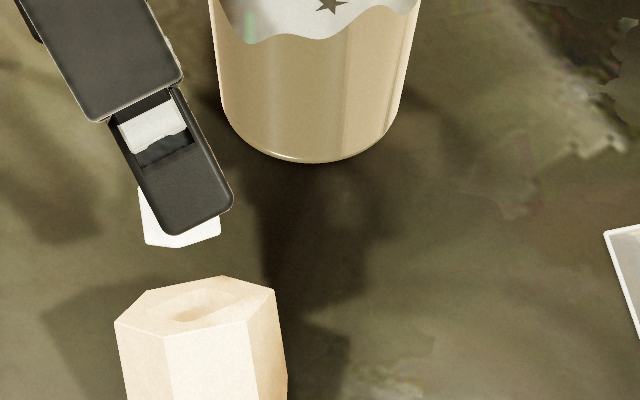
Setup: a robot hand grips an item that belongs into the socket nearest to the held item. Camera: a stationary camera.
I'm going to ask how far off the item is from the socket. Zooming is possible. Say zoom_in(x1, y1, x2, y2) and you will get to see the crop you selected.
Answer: zoom_in(80, 170, 260, 350)
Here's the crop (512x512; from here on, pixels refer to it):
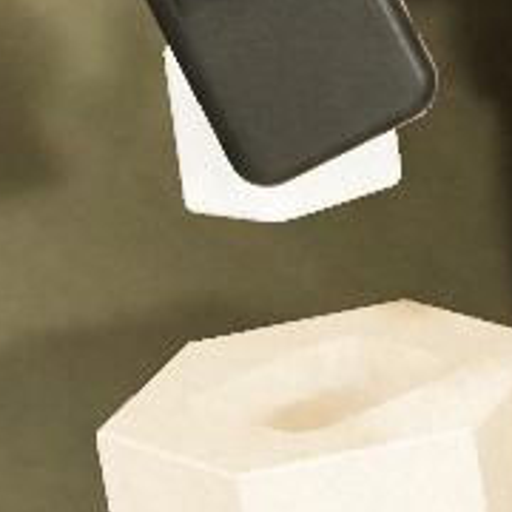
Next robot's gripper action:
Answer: Swing the item's rear end 4 degrees toward the camera, pivoting on its leading end. Then guide it straight in.
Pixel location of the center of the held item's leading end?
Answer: [294, 197]
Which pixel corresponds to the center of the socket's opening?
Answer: [325, 383]
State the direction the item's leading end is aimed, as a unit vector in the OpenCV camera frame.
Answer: [0.11, 0.96, 0.24]
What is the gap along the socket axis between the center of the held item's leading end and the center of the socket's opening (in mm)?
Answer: 20.0 mm
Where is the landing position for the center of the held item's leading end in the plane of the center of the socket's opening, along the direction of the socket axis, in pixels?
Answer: [326, 383]
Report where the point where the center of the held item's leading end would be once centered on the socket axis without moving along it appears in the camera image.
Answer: [293, 197]
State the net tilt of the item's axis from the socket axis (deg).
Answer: 4 degrees
